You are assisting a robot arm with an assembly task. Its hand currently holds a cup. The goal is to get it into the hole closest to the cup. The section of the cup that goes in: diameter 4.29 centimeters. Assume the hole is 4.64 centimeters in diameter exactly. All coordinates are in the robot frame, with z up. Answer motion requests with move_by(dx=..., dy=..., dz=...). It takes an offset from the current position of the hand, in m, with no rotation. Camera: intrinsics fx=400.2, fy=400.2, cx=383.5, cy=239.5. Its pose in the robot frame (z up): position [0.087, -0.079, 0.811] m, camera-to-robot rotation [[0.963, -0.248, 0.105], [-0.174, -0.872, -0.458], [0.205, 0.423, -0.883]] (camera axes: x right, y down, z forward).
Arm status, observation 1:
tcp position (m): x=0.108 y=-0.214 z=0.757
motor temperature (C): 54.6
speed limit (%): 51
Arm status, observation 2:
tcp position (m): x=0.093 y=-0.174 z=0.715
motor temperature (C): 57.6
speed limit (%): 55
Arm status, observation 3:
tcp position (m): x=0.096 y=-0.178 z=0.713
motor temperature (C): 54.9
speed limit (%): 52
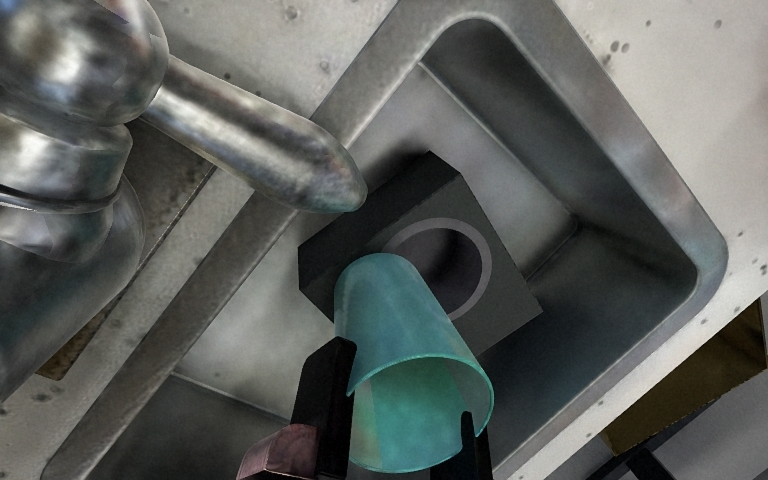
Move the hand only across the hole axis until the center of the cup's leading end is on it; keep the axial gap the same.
move_by(dx=0.025, dy=0.000, dz=0.000)
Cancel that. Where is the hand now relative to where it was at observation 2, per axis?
x=0.003 y=-0.004 z=-0.002
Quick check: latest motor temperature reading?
54.9 C
